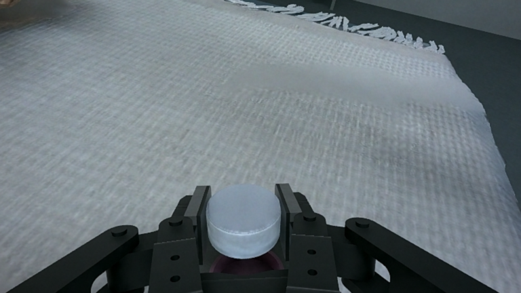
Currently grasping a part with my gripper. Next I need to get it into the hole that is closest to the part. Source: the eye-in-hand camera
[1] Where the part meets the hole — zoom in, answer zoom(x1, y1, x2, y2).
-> zoom(170, 163, 300, 293)
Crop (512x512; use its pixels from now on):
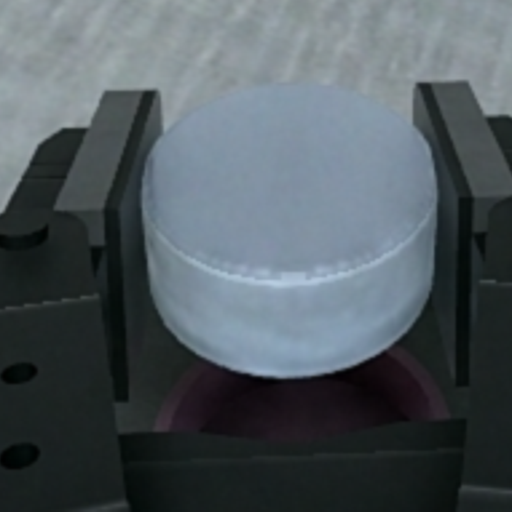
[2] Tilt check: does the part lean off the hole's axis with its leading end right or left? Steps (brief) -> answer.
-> Leading end at x=292, y=269
10 mm back along its center line: x=291, y=208
If it were straight, that would be at x=288, y=207
The difference has a component of 2.3 px right
At about 8.43 px/mm, that's 2.3 / 8.43 = 0.3 mm
Its tail end leans asin(0.3 / 10) = 2° that way, so its leading end points left
So: Left
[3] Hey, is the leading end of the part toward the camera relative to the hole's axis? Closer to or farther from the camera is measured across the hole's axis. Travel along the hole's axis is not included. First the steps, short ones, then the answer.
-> Leading end at x=292, y=269, hole at x=302, y=435
Gap along the axis ≈ 27.3 mm
Pushed straight in, it lands at x=301, y=419
Its miss has a component of 16.2 px away from the camera
Scale that way ≈ 6.29 px/mm
Offset = 16.2 / 6.29 = 2.6 mm
So: No
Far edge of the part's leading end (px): x=286, y=175
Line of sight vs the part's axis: 44°
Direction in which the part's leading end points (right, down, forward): [-0.01, 0.87, 0.50]
